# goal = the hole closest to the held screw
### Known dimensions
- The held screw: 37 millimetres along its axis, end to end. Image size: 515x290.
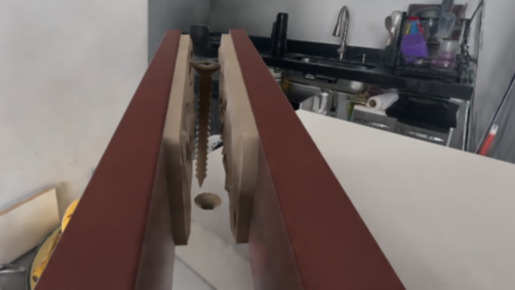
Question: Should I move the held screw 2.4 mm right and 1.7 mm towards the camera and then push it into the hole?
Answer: Not yet. Swing the held screw's top 6° away from the camera, pivoting on its bottom. Then make that move, and slide it straight in.
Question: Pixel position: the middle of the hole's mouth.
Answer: (207, 200)
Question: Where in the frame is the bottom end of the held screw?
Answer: (200, 188)
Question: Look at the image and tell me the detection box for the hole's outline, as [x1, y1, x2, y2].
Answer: [196, 193, 219, 208]
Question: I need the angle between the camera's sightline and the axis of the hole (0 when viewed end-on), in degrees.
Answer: 54
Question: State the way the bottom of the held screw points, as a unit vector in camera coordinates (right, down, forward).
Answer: [-0.06, 0.94, 0.33]
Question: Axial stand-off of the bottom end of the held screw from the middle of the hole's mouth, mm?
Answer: 2.6 mm
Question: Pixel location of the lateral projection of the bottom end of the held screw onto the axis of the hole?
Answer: (208, 192)
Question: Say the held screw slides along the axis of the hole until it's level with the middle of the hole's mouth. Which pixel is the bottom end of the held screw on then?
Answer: (199, 196)
